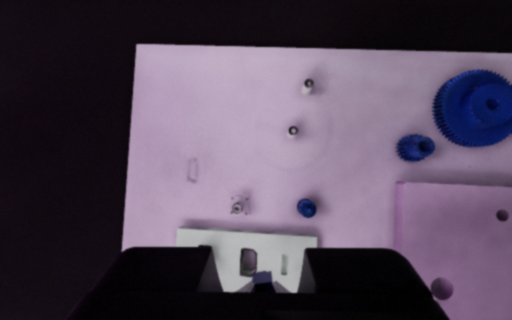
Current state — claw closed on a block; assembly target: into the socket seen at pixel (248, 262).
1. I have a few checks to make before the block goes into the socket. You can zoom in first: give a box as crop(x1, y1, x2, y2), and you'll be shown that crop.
crop(200, 220, 300, 320)
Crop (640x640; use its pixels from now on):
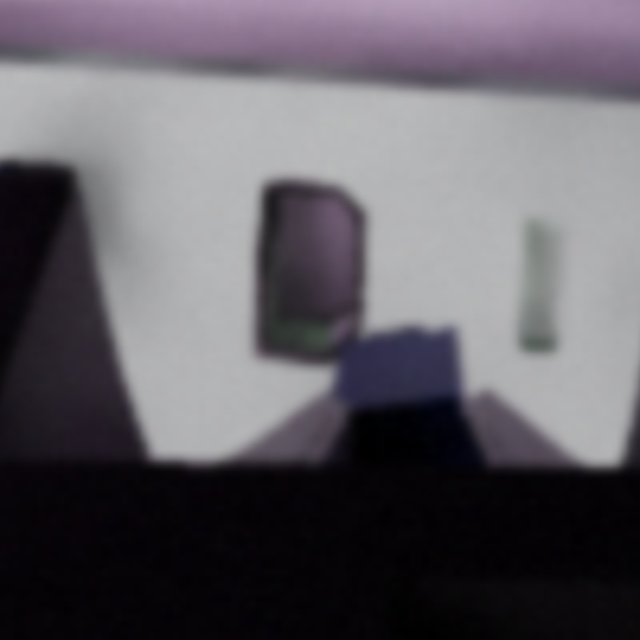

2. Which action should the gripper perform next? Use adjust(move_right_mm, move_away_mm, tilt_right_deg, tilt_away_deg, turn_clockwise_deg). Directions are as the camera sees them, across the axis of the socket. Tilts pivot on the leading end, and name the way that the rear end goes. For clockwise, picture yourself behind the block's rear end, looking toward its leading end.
adjust(-13.6, 0.4, 0, 4, 11)
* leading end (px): (414, 409)
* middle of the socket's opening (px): (310, 273)
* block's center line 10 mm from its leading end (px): (413, 449)
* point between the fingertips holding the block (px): (403, 429)
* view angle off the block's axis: 21°
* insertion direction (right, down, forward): [0.05, 0.04, 1.00]
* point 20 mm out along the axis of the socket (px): (297, 340)
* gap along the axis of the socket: 33.9 mm
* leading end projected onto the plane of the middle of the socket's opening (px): (416, 283)
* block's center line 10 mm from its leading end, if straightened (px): (413, 456)
